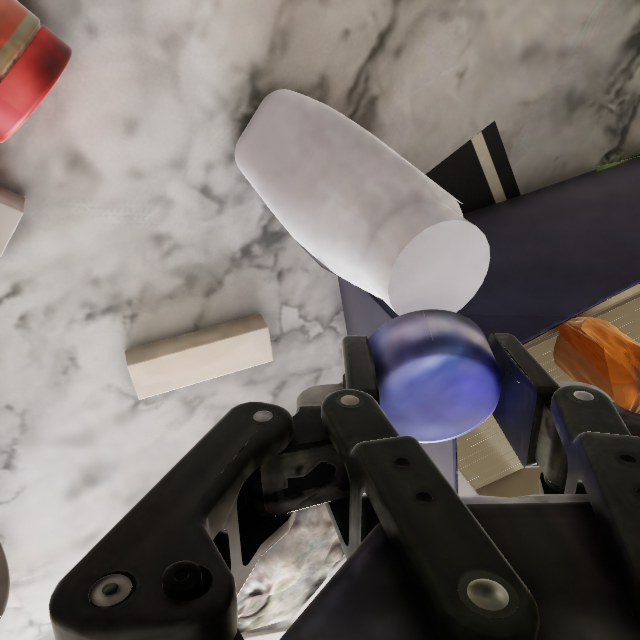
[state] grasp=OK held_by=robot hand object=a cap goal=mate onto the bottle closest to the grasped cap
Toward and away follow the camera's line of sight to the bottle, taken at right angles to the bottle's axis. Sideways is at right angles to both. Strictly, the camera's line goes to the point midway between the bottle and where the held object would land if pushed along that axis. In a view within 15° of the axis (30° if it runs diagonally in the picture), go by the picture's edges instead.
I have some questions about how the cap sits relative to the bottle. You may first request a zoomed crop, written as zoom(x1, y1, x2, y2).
zoom(260, 180, 560, 480)
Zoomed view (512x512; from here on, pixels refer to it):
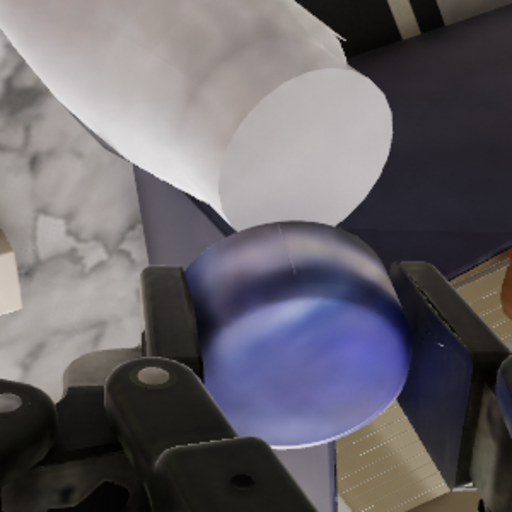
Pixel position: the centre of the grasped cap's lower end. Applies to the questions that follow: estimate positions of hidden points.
(278, 308)
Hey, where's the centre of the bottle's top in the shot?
(307, 162)
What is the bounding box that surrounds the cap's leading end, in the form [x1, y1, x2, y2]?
[168, 220, 388, 384]
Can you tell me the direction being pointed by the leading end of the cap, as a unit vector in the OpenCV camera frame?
[-0.01, -0.62, 0.79]
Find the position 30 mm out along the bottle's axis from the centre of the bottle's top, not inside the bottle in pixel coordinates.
(406, 246)
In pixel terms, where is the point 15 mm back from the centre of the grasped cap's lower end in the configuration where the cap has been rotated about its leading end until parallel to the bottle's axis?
(324, 360)
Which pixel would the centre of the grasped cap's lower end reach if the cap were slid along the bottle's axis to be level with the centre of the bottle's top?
(234, 258)
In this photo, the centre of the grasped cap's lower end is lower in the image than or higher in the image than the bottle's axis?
Lower
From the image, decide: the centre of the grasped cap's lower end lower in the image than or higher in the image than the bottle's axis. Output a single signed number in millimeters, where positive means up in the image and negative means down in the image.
-21.9
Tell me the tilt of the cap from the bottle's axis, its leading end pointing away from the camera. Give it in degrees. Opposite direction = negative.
+10
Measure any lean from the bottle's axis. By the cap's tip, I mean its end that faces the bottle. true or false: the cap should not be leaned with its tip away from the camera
true
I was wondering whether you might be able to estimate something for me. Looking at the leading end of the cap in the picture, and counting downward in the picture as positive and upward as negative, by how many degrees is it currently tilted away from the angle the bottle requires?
-18°
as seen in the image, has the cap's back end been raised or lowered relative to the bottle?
it's been lowered.
